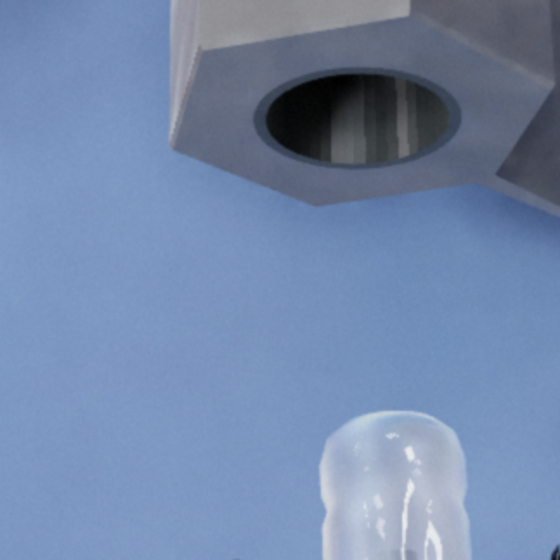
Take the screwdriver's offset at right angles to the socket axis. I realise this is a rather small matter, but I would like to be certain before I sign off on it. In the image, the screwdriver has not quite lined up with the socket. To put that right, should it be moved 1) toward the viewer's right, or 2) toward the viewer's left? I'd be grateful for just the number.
2
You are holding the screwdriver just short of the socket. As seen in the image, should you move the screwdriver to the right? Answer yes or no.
No
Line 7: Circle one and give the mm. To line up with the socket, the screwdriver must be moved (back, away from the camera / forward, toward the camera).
Back, away from the camera, 3.2 mm
